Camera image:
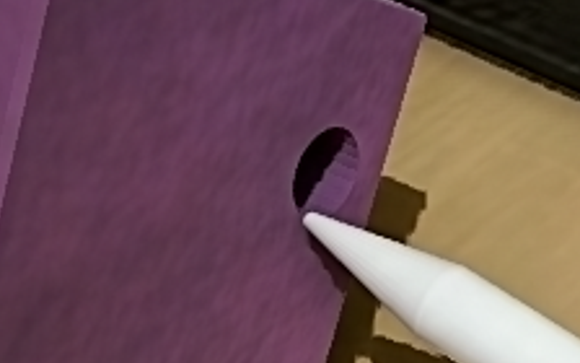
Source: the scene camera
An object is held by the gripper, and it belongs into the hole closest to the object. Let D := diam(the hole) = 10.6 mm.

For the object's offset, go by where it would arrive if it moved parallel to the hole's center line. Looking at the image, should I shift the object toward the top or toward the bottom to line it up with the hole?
Shift it toward the top of the image.

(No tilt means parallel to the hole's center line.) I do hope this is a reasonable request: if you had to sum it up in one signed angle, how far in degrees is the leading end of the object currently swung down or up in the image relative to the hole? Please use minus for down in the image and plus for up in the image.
+9°

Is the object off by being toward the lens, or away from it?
Toward the lens, 4.0 mm.

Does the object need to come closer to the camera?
No.

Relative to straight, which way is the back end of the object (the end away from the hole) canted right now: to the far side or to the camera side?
Far side

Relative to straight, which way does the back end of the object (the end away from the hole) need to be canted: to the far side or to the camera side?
Camera side

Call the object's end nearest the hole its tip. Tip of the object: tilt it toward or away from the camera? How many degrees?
Away, 5°
